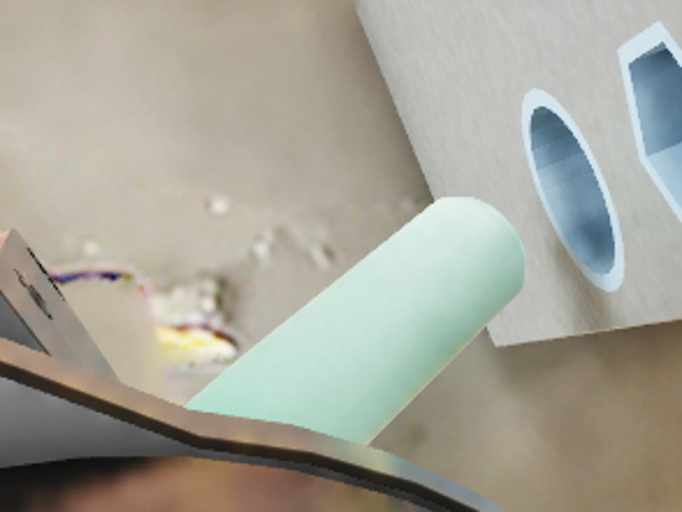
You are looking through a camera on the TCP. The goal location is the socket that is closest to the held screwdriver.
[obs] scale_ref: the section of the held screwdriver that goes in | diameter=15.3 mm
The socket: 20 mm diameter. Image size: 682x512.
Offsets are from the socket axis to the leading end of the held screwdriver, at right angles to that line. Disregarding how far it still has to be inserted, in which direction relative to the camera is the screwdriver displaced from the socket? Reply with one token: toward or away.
away

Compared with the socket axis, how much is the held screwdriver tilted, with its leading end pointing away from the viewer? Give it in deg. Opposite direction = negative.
+15

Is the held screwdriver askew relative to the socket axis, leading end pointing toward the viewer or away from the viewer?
Away

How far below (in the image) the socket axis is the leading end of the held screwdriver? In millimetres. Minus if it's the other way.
+0.9

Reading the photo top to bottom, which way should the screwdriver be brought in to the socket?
Toward the top

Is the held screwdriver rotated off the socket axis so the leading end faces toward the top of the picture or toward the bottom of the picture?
Up

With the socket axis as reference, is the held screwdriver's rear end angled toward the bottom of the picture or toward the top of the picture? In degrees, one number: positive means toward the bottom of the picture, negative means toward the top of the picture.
+17
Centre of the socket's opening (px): (571, 191)
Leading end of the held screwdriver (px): (497, 230)
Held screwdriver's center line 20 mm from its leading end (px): (375, 337)
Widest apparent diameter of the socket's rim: 182 px
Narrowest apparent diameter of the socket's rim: 55 px
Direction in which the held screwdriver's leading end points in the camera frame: [0.70, -0.59, 0.40]
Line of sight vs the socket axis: 73°

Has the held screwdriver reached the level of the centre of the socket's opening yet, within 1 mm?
No
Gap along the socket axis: 8.0 mm
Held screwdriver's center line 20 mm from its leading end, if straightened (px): (335, 296)
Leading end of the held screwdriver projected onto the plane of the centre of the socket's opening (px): (560, 204)
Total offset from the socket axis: 5.8 mm
